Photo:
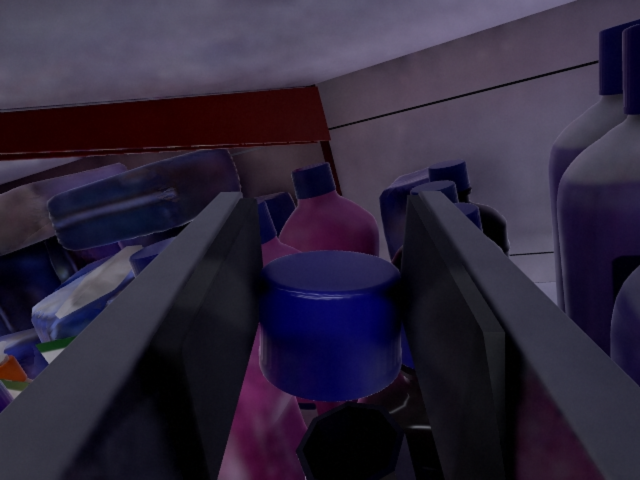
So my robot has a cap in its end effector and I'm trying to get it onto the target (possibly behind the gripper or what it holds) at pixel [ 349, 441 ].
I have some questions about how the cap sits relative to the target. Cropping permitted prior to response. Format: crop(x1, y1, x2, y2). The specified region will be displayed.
crop(180, 160, 500, 480)
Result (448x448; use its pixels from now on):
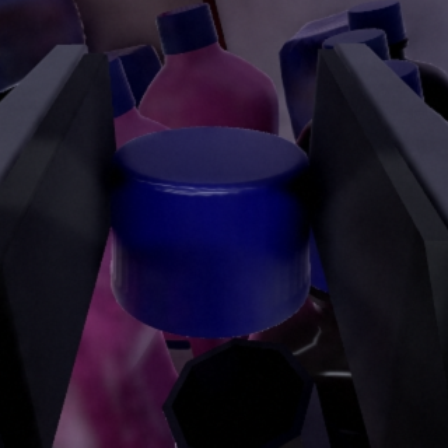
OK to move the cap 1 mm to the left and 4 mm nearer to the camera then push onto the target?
Not yet. Swing the cap's back end 15° to the left, pivoting on its lower end. Then make that move, and push it straight on.
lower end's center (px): (209, 275)
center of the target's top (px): (237, 393)
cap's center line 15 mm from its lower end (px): (209, 178)
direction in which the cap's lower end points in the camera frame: [0.01, 0.97, 0.24]
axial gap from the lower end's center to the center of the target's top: 18 mm
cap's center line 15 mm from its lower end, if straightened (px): (183, 184)
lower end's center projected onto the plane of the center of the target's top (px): (238, 372)
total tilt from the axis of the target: 15°
